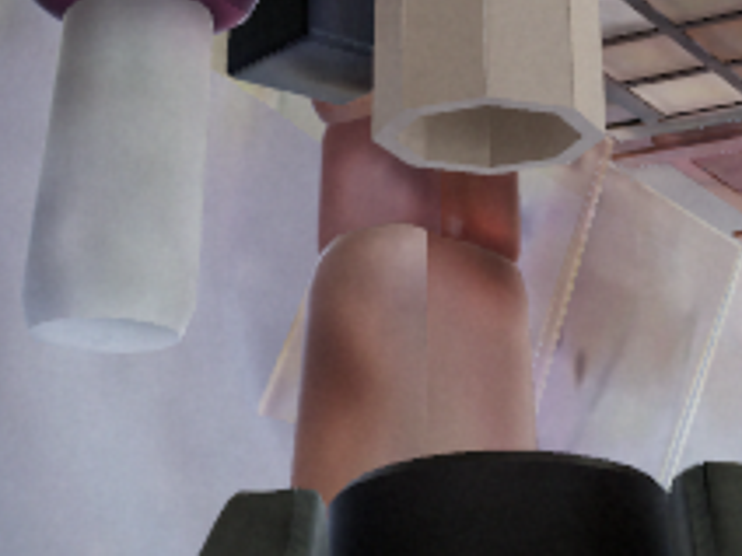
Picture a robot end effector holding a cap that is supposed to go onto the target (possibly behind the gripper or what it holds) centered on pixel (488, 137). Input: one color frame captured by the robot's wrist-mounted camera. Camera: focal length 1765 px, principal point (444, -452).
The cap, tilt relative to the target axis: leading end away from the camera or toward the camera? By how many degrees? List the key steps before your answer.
If it were straight, the cap would be seen about 82° from end-on
It's seen about 76° from end-on
Its rear end leans 82 - 76 = 6° toward the camera, so its leading end points away from the camera
Answer: away, 6 degrees

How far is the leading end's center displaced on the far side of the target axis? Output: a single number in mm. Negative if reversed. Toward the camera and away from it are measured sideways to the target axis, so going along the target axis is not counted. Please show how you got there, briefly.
Leading end at (500, 498), target at (488, 137)
Gap along the axis ≈ 21.6 mm
Pushed straight on, it lands at (494, 121)
Its miss has a component of 16.0 px toward the camera
Scale that way ≈ 5.13 px/mm
Offset = 16.0 / 5.13 = 3.1 mm
Answer: -3.1

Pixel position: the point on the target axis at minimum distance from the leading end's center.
(494, 507)

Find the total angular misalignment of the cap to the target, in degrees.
6 degrees
